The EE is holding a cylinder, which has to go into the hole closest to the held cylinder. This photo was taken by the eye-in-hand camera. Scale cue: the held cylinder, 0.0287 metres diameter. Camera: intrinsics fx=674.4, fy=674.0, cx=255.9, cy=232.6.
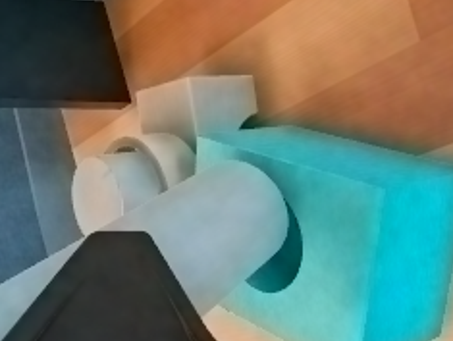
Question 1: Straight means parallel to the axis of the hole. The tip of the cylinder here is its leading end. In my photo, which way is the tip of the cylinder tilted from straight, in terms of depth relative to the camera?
Away from the camera
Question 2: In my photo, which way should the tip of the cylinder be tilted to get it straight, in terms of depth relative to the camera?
Toward the camera
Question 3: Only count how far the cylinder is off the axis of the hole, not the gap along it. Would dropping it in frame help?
Yes
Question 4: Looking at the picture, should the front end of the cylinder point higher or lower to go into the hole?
lower
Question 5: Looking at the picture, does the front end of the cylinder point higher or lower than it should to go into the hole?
higher
